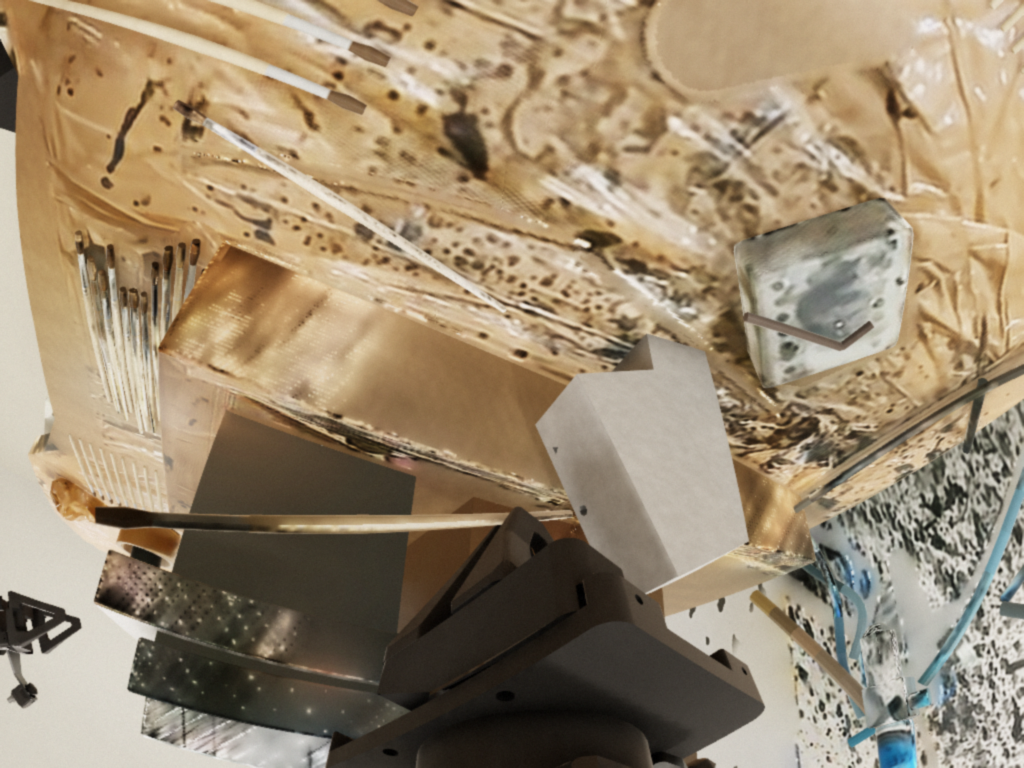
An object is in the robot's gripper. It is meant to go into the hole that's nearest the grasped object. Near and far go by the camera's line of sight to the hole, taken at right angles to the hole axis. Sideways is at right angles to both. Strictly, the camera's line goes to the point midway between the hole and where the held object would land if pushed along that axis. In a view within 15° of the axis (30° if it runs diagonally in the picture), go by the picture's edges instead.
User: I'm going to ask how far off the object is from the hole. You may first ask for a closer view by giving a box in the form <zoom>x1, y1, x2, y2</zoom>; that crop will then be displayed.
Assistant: <zoom>520, 460, 620, 560</zoom>
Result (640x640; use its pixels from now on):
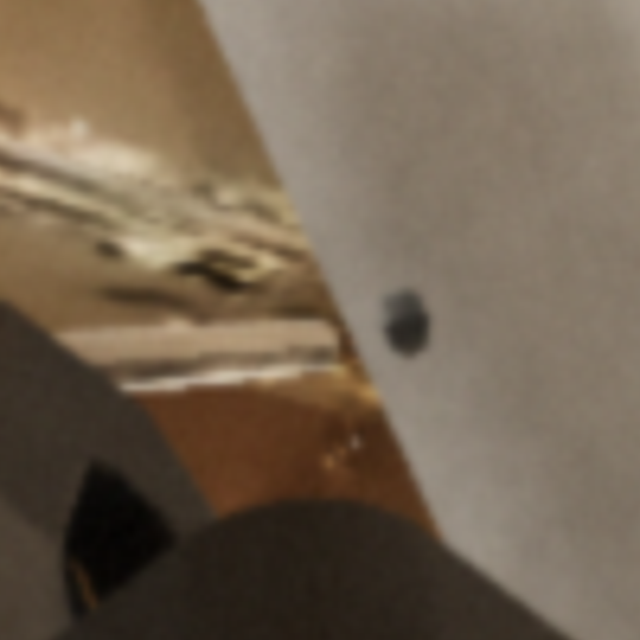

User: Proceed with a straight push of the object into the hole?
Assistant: Not yet. Tilt the object's back end 6° toward the bottom of the picture and 14° away from the viewer, pivoting on its leading end. Then slide it straight in.

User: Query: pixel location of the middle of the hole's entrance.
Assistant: (404, 321)

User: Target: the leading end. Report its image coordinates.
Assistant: (327, 344)

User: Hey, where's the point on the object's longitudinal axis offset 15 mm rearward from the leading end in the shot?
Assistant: (182, 355)

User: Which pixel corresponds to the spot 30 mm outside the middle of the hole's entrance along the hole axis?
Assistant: (50, 411)

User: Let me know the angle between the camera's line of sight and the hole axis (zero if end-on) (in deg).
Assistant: 52

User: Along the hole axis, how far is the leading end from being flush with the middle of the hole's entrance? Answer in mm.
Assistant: 7 mm

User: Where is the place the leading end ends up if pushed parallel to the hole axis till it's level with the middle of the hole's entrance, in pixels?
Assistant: (408, 322)
